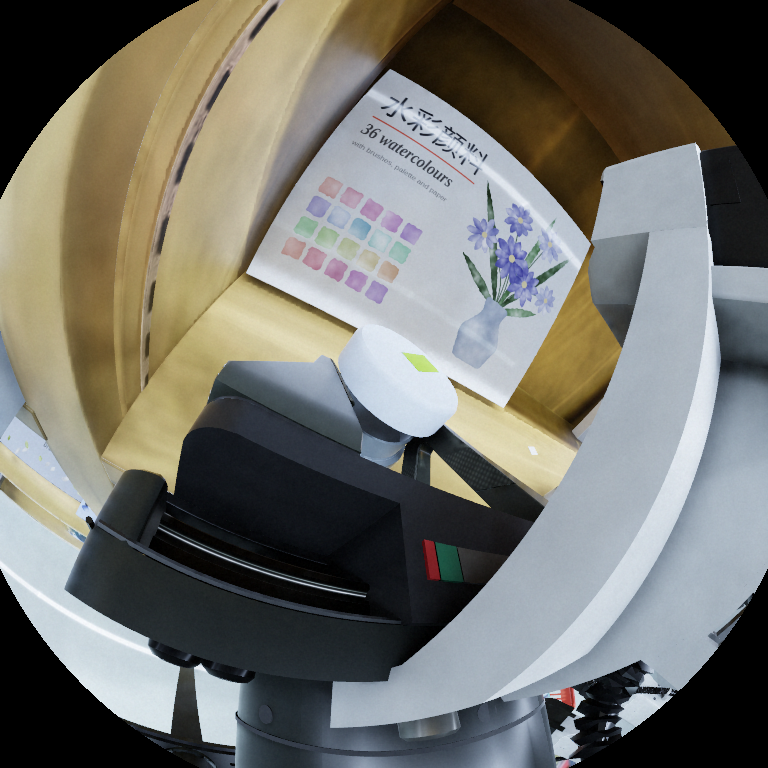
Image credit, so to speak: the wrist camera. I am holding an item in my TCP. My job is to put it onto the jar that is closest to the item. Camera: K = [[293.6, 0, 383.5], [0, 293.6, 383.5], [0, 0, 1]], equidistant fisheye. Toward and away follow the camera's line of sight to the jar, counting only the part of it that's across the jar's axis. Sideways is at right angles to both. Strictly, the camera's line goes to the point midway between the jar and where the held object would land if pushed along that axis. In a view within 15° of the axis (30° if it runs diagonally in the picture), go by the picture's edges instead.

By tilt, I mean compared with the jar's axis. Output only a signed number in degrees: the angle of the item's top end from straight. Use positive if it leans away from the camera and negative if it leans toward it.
8
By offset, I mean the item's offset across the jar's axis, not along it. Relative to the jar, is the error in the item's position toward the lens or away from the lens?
Toward the lens
